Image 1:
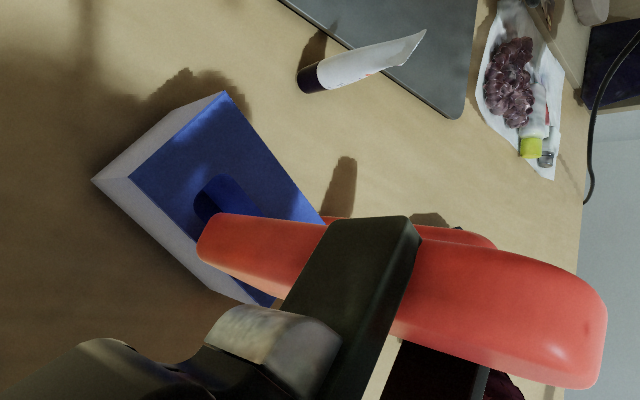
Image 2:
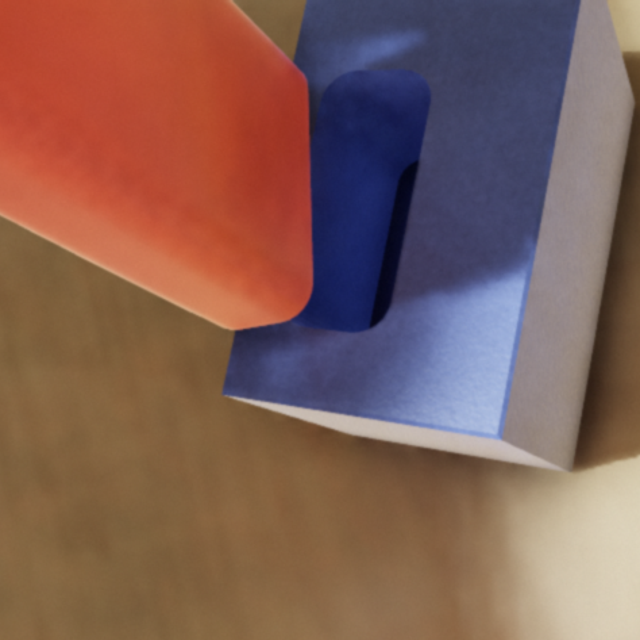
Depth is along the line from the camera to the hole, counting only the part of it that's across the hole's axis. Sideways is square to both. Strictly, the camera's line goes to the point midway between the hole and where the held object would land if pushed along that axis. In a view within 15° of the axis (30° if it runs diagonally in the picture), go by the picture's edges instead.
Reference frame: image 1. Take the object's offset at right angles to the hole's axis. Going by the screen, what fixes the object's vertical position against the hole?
Bring it higher

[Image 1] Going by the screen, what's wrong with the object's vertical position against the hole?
It's low

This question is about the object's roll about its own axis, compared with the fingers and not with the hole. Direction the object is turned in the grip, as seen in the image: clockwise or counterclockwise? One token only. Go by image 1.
counterclockwise

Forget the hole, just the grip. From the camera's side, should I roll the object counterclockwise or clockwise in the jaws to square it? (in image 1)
clockwise

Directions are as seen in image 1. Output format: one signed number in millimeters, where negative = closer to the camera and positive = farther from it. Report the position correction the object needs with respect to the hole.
1.4

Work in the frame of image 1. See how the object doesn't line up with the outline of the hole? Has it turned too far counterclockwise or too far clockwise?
counterclockwise
